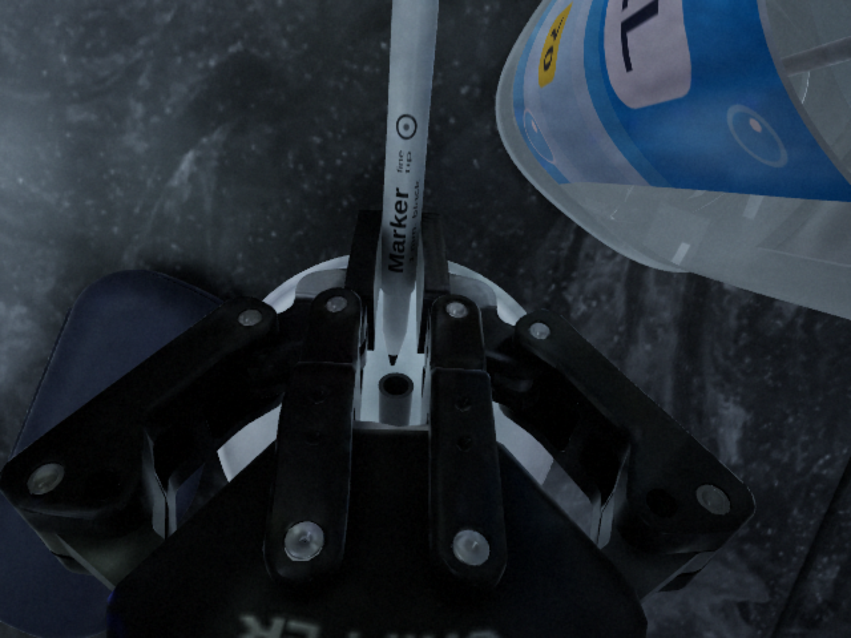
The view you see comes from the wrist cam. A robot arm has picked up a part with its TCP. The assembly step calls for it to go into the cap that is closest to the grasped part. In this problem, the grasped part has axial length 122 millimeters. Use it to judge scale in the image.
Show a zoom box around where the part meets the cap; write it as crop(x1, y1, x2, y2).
crop(320, 260, 460, 400)
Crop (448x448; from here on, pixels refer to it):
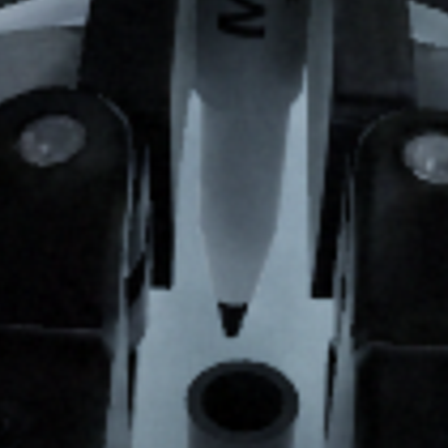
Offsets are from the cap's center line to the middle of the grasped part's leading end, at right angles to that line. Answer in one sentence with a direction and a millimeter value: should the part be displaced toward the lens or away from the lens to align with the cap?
It should be displaced 1.6 mm away from the lens.
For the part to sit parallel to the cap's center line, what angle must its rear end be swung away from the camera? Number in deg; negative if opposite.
0
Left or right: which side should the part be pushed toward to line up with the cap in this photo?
right
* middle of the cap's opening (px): (242, 401)
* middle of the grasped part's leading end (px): (231, 336)
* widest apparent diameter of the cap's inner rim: 83 px
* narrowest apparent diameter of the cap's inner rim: 61 px
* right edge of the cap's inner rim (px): (284, 403)
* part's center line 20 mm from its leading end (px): (239, 197)
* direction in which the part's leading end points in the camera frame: [-0.08, 0.75, 0.65]
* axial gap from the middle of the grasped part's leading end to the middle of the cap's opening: 12.0 mm
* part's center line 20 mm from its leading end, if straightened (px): (237, 197)
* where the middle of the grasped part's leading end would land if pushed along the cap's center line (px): (227, 411)
